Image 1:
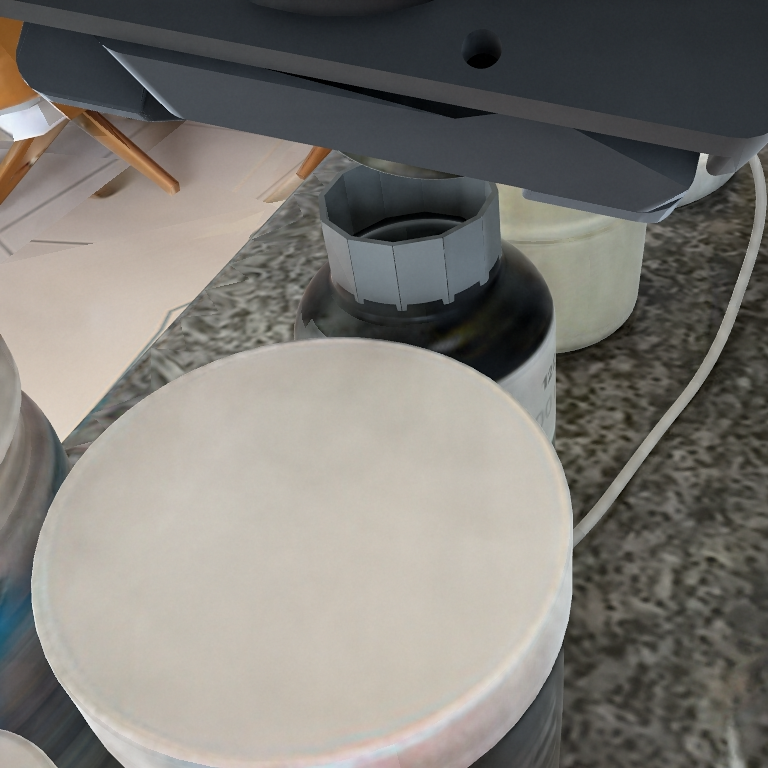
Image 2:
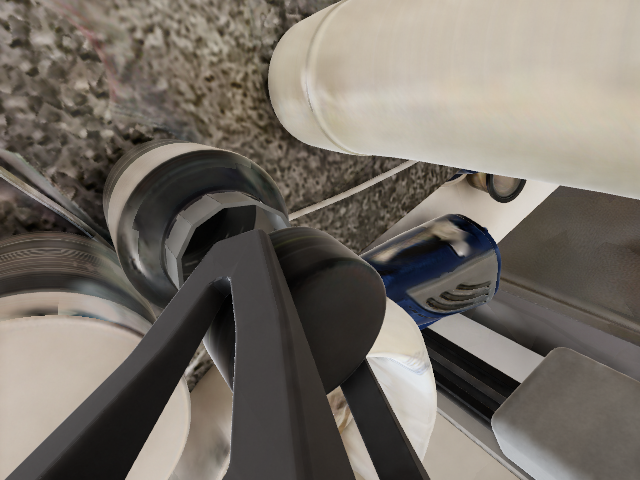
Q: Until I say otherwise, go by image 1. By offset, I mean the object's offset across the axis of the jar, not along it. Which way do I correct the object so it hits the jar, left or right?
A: left

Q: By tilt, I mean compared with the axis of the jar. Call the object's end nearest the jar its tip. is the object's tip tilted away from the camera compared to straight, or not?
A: yes

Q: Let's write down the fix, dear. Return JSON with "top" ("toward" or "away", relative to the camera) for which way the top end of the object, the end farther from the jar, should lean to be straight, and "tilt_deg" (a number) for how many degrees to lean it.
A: {"top": "away", "tilt_deg": 8}

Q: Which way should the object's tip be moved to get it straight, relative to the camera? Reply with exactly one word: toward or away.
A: toward

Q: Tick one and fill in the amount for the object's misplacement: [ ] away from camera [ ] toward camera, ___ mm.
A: Toward camera, 2.4 mm

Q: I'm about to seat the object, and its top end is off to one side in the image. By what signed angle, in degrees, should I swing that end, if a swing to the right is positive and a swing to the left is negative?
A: -10°

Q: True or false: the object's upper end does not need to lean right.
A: true
